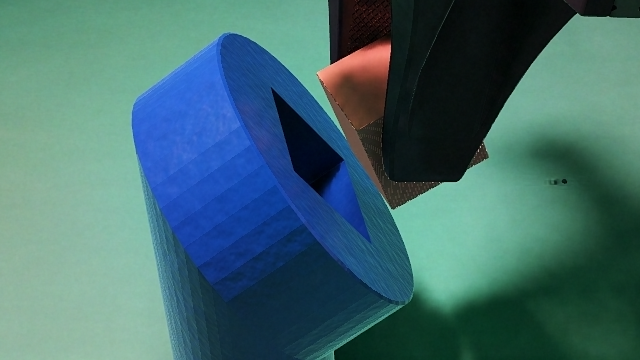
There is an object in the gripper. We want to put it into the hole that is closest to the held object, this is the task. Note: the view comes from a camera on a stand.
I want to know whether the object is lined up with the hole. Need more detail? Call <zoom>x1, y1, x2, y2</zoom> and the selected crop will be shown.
<zoom>190, 40, 480, 330</zoom>
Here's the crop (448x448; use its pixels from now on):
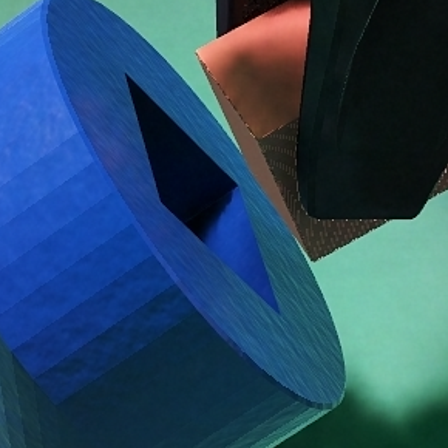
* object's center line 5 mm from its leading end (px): (278, 142)
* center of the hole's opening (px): (202, 193)
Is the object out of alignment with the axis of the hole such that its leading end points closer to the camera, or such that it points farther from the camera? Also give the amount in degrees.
closer, 18°
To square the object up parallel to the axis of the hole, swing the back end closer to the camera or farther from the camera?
closer
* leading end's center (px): (252, 156)
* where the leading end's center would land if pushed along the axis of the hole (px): (205, 189)
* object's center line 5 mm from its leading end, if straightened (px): (276, 140)
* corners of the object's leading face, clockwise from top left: (193, 50), (256, 140), (312, 264), (249, 170)
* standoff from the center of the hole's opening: 10.3 mm
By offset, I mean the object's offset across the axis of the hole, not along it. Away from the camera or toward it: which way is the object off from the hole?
away
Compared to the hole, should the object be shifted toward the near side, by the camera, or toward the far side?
Toward the near side, 3.3 mm.
